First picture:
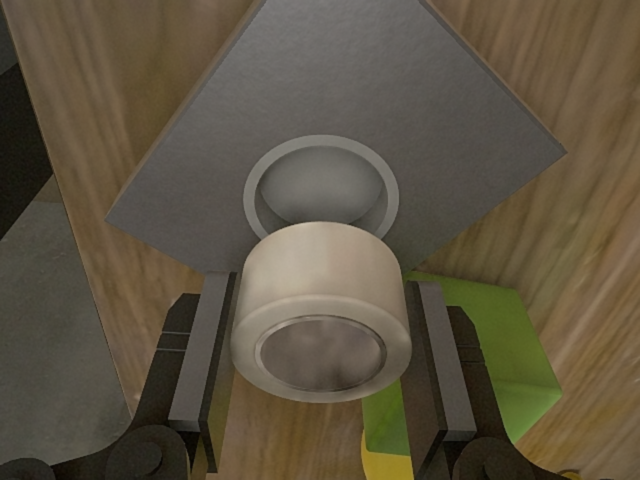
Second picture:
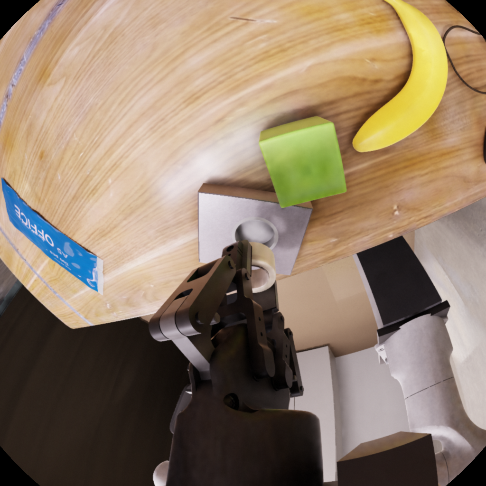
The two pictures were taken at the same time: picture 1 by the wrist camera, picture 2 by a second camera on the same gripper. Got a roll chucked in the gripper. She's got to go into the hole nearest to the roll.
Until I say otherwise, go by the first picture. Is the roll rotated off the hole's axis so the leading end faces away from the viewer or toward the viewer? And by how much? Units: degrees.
3° toward

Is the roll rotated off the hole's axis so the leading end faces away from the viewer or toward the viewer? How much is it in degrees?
3° toward

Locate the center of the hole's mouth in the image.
(321, 205)

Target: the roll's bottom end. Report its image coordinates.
(321, 280)

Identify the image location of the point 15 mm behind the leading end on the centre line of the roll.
(321, 328)

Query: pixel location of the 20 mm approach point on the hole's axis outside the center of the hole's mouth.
(322, 247)

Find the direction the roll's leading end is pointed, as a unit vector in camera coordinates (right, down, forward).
[0.01, -0.67, 0.74]

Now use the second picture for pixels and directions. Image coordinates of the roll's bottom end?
(252, 259)

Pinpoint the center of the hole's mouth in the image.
(254, 236)

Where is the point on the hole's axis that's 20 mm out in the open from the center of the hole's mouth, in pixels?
(253, 249)

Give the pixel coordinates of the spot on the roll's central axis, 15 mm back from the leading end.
(252, 271)

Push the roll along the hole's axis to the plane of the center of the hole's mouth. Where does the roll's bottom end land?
(254, 237)

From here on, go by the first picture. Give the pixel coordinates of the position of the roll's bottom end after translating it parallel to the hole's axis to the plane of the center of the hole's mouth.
(320, 203)

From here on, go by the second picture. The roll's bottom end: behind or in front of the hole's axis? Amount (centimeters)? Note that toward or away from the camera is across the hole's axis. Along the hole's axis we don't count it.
0.05 cm behind
